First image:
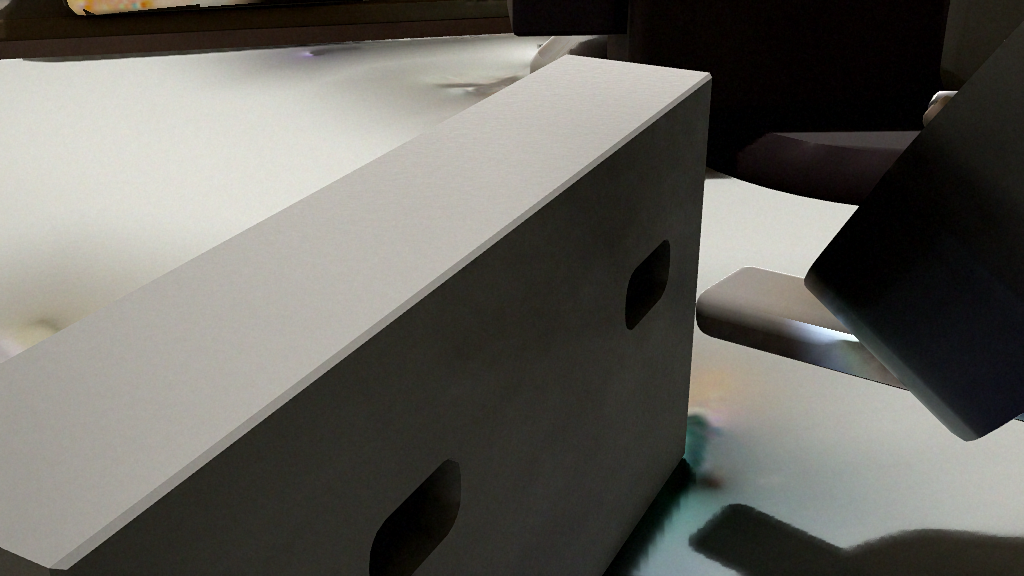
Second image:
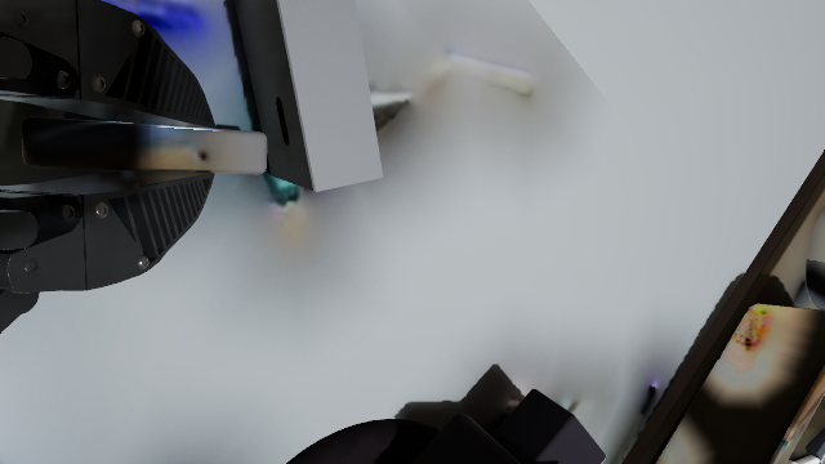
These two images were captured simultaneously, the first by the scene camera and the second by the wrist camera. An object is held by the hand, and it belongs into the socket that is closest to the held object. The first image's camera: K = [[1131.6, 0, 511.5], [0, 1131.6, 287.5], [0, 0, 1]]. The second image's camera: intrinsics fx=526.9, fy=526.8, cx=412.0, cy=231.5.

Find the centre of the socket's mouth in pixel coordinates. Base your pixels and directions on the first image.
(648, 284)
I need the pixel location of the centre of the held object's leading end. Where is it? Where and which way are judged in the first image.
(715, 296)
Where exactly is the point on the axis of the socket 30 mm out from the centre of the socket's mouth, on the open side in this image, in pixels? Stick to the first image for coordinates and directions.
(855, 328)
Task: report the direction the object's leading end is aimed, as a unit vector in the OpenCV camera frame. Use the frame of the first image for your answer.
[-0.75, -0.21, 0.63]
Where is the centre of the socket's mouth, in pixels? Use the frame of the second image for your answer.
(282, 121)
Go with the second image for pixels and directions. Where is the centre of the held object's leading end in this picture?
(266, 153)
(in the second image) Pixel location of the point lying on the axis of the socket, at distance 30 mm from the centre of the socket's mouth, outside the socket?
(194, 135)
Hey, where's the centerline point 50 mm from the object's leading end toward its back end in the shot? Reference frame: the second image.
(109, 145)
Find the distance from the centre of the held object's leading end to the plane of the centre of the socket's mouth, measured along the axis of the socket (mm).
7.1 mm
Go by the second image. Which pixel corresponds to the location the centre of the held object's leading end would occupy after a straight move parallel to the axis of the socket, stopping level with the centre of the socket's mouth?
(285, 150)
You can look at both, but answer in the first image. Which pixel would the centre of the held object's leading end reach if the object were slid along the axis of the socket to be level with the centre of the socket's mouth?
(671, 287)
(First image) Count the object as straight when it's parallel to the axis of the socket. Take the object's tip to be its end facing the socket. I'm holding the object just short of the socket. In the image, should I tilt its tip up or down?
Down
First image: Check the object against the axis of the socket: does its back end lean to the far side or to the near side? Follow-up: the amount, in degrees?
near side, 13.8°
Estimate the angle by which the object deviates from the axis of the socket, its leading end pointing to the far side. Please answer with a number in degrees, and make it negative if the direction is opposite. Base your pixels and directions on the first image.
+13.8
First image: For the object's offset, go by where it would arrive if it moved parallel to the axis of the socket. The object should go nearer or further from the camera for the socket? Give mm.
Nearer, 11.6 mm.
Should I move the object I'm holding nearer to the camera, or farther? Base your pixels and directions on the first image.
I should move it nearer.
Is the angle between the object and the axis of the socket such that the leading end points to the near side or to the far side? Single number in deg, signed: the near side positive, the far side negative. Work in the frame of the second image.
-5.7
